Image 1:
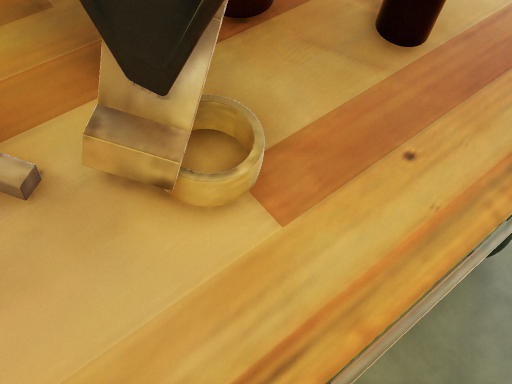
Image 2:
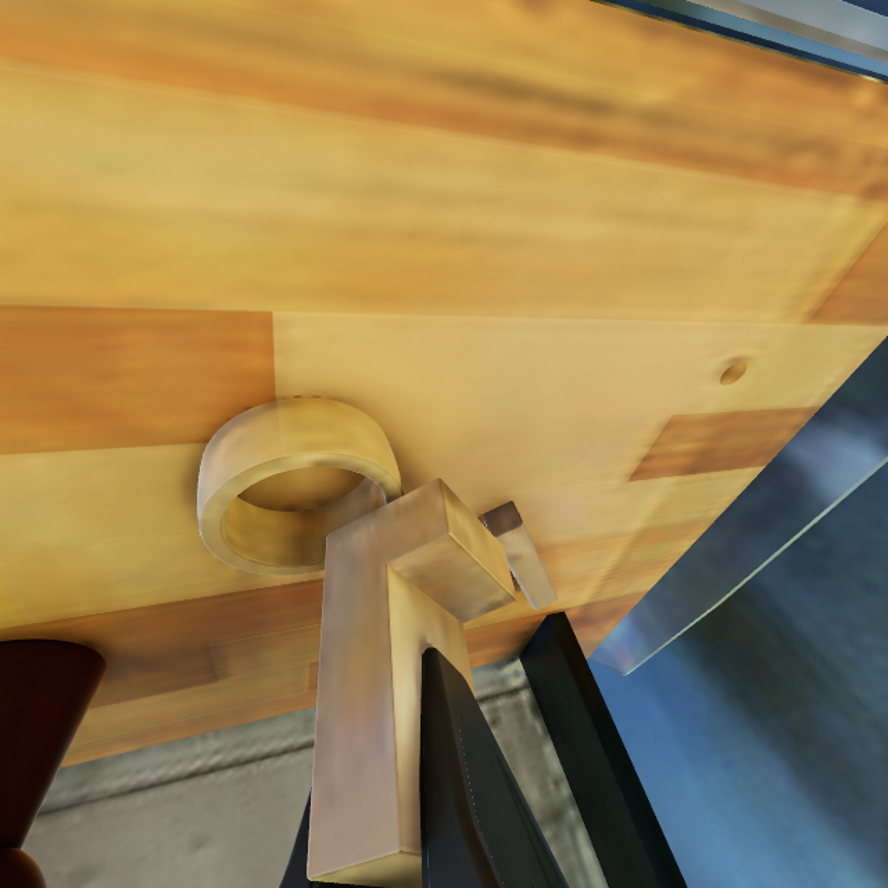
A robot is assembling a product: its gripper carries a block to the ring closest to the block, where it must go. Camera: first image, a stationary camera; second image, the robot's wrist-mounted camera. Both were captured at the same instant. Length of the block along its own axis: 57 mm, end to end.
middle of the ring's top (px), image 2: [308, 521]
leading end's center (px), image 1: [139, 146]
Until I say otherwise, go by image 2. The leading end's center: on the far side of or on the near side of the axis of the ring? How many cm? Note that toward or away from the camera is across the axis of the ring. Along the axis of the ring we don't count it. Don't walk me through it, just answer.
far side, 1.17 cm
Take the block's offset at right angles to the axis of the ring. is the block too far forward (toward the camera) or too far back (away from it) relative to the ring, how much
too far back, 11.7 mm
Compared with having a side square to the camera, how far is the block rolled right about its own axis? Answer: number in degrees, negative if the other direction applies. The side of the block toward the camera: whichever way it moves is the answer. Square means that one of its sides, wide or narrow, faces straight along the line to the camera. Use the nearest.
-28
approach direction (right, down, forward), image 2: [-0.29, -0.70, 0.65]
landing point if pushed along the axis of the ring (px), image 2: [414, 526]
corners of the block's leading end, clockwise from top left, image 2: [325, 534], [439, 475], [503, 545], [402, 592]
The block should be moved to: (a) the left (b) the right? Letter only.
a
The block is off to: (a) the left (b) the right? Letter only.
b
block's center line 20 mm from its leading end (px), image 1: [146, 104]
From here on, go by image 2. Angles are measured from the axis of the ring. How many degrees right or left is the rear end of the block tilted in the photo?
9° left.
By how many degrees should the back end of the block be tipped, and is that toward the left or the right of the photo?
9°, toward the right.
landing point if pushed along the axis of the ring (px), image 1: [140, 153]
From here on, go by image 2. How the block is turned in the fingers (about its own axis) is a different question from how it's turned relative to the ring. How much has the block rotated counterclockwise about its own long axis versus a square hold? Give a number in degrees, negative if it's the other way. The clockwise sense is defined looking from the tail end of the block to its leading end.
0
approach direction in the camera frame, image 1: [-0.11, 0.55, 0.83]
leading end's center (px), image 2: [418, 540]
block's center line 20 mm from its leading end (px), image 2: [428, 622]
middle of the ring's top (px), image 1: [208, 135]
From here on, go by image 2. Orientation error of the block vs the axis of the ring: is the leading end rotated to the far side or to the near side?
far side
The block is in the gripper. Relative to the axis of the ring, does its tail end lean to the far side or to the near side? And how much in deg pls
near side, 6°
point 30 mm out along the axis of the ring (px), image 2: [329, 666]
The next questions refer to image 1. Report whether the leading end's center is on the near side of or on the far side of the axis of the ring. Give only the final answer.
near side
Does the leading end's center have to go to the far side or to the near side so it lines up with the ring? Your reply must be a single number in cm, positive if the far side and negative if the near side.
0.77
